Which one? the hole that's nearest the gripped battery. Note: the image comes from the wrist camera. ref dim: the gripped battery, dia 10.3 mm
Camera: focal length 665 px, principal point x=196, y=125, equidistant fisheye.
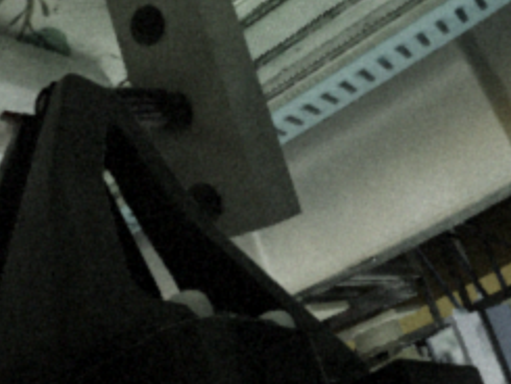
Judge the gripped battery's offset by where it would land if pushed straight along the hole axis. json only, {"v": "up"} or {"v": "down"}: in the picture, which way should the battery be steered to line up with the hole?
{"v": "down"}

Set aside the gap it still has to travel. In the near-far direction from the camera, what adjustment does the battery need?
Move it nearer the camera.

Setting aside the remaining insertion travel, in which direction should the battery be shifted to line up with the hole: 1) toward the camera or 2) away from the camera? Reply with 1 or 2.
1

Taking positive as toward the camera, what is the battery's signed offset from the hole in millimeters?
-3 mm
